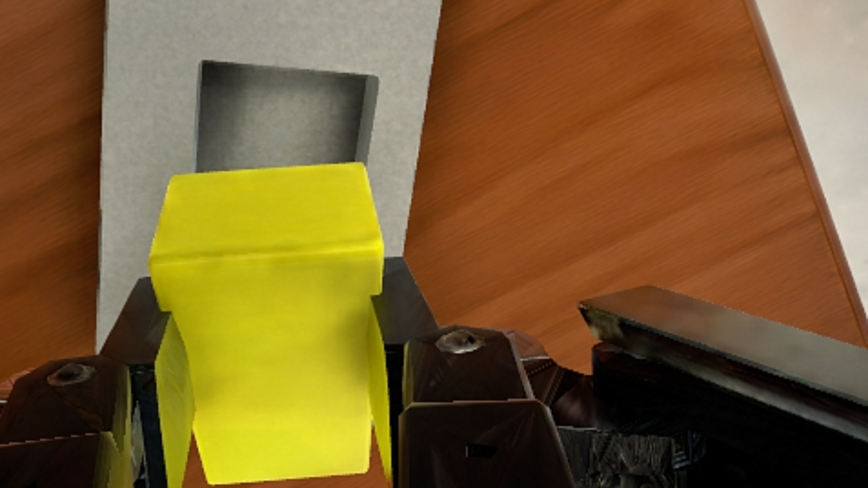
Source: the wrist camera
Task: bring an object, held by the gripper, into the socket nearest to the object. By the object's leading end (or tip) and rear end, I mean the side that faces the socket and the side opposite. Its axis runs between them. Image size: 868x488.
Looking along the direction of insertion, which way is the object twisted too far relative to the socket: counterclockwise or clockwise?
counterclockwise
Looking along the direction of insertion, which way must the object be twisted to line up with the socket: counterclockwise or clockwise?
clockwise
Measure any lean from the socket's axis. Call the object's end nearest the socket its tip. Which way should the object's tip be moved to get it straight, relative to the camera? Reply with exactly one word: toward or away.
away
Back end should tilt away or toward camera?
toward
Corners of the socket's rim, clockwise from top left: (198, 59), (379, 75), (340, 370), (179, 361)
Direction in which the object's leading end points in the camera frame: [-0.07, -0.40, 0.91]
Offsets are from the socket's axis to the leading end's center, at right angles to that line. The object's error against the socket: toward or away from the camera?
Away
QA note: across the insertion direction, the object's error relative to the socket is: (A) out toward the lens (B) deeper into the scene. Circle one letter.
B
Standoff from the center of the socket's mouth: 29 mm
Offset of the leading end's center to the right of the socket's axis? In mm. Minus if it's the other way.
0
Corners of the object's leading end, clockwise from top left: (169, 171), (364, 158), (373, 462), (208, 475)
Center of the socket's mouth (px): (274, 226)
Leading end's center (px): (280, 329)
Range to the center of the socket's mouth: 17.3 cm
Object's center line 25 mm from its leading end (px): (282, 432)
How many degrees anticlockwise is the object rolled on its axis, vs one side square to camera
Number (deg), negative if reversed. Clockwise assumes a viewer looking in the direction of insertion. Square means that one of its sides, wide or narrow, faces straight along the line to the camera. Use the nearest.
3
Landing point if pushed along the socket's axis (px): (277, 251)
